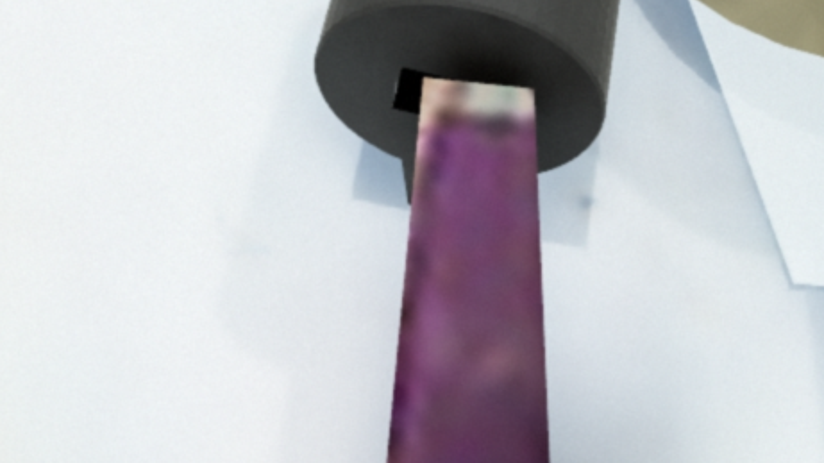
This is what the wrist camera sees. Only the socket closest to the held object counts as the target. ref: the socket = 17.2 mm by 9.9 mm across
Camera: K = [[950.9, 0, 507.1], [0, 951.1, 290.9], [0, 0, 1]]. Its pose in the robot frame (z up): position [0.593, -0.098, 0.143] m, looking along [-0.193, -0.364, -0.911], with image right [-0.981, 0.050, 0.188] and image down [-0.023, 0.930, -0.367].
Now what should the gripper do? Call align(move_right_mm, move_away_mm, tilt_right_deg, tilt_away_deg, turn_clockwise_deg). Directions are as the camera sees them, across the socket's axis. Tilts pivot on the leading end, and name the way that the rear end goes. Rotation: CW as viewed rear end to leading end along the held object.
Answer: align(-2.3, 4.6, -8, 2, 7)
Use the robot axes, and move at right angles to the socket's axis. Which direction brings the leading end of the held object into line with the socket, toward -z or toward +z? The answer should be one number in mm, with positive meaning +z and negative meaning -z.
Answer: -4.7
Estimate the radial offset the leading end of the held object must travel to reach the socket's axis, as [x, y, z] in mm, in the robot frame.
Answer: [2.1, -0.4, -4.7]
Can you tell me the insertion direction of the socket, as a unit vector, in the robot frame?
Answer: [-0.20, -0.98, 0.00]
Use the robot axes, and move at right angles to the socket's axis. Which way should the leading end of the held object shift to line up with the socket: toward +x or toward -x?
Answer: +x
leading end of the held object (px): (477, 101)
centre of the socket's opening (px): (458, 103)
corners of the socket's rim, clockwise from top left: (398, 66), (529, 97), (514, 136), (392, 108)
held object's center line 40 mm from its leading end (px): (468, 401)
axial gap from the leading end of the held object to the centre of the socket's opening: 2.3 mm
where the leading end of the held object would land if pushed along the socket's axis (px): (480, 86)
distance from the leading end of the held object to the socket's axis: 5.2 mm
